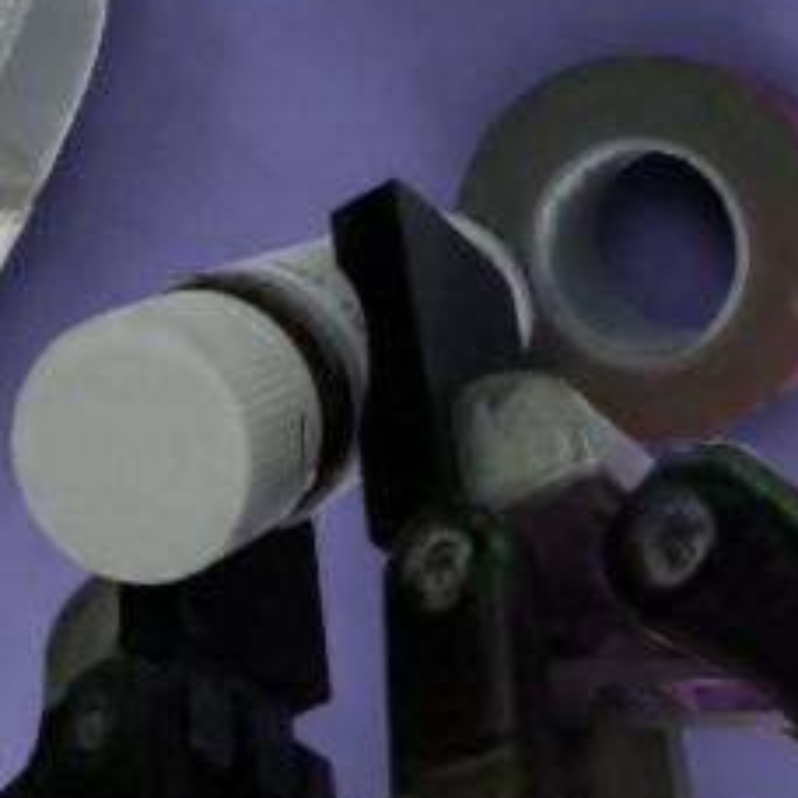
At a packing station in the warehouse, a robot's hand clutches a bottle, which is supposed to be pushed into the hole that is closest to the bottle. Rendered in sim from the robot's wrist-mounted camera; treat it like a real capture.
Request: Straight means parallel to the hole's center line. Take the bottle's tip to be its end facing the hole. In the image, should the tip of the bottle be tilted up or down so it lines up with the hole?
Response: down
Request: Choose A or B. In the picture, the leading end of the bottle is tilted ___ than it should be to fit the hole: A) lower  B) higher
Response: B
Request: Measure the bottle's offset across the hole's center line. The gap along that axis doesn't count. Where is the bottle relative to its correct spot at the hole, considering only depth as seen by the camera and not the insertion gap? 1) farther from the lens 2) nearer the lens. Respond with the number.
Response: 1
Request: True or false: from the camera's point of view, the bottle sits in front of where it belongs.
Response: False
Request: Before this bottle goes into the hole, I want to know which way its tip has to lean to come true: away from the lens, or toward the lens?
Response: Toward the lens
